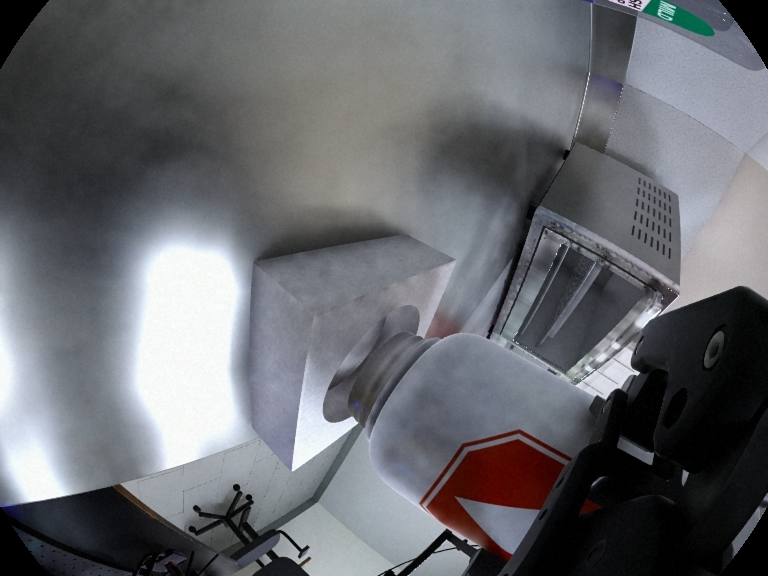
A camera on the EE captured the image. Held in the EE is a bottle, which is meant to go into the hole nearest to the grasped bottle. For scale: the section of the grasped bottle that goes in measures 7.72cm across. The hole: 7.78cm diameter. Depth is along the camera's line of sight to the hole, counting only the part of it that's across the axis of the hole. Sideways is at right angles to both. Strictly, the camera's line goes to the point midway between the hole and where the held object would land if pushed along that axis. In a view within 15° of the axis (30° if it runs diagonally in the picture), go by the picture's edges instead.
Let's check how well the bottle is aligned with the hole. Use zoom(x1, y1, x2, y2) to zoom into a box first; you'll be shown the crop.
zoom(180, 200, 530, 550)
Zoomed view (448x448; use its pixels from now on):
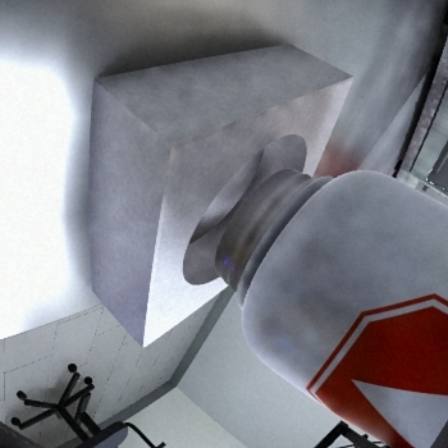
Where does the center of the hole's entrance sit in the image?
[250, 214]
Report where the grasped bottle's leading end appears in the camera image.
[259, 224]
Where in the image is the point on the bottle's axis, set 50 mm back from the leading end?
[357, 288]
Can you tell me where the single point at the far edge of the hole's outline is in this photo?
[270, 229]
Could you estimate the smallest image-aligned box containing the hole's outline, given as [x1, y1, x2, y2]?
[182, 134, 306, 285]
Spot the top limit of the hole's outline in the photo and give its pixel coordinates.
[305, 142]
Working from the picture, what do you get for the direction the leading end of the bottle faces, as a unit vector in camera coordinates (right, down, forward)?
[-0.77, -0.42, 0.49]
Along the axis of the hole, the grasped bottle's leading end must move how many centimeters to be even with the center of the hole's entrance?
0.37 cm
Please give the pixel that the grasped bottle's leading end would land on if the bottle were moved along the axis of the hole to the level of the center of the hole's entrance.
[253, 219]
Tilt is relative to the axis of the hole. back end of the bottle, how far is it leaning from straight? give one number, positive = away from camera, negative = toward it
-4°
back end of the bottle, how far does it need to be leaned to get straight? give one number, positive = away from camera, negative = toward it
+4°
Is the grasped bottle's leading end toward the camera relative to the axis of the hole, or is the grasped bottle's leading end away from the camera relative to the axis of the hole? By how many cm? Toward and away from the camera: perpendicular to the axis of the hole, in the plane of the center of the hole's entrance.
away, 0.72 cm
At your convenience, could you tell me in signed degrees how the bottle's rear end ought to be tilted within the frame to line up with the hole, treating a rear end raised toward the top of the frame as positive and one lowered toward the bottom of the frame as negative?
-2°
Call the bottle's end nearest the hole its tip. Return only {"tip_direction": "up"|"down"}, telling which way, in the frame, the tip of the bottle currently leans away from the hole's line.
{"tip_direction": "down"}
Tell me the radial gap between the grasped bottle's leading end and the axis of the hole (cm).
0.73 cm
